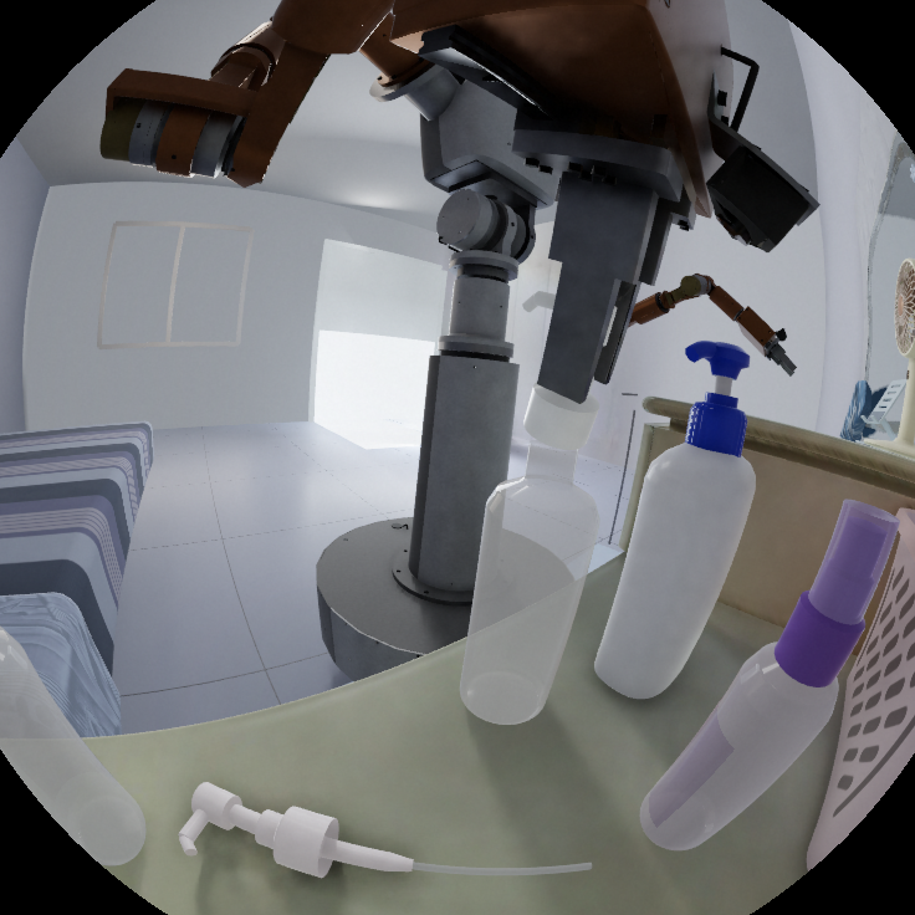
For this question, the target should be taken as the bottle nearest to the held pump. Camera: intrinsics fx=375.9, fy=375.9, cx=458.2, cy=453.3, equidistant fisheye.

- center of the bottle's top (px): [548, 479]
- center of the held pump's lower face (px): [555, 431]
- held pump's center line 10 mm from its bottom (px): [562, 407]
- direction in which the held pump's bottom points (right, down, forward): [-0.13, 0.83, 0.54]
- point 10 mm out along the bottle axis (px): [552, 454]

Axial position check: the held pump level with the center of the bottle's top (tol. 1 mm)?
no
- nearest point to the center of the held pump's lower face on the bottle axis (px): [556, 431]
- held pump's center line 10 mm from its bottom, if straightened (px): [559, 405]
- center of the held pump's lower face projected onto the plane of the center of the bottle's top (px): [548, 479]

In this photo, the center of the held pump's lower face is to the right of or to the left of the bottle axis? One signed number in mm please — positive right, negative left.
-0.3

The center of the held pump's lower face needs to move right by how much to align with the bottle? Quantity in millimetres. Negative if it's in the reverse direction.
0.3

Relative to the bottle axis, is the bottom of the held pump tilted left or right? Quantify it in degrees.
left, 7°

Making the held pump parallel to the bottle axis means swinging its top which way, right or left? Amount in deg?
left, 7°

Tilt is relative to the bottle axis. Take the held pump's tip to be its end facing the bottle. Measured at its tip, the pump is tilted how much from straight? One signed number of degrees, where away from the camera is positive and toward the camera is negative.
+19°

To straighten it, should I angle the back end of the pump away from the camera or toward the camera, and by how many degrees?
Away from the camera, 19 degrees
